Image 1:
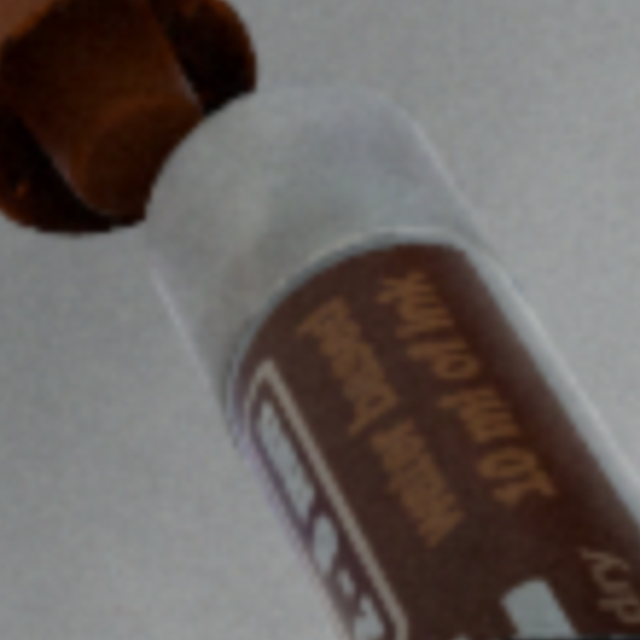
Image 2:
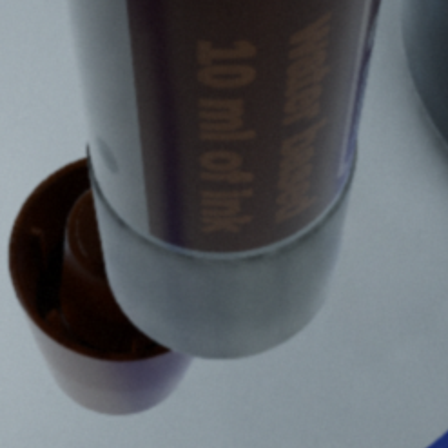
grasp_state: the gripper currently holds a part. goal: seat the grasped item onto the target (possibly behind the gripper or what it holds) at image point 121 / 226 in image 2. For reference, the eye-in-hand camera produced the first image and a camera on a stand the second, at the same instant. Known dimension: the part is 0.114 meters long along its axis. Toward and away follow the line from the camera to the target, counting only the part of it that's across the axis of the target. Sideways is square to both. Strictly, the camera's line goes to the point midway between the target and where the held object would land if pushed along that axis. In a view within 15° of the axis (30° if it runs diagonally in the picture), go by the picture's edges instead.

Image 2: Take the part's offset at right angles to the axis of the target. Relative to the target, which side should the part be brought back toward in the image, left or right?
Left
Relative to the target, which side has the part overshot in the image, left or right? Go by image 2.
Right
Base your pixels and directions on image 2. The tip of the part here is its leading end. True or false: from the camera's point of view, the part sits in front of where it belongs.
True
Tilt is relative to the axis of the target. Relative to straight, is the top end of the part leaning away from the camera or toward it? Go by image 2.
It leans 4 degrees away from the camera.
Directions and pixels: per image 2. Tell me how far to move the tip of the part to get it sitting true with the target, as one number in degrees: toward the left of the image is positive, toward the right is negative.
5°
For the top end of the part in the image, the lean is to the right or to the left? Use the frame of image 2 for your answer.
left
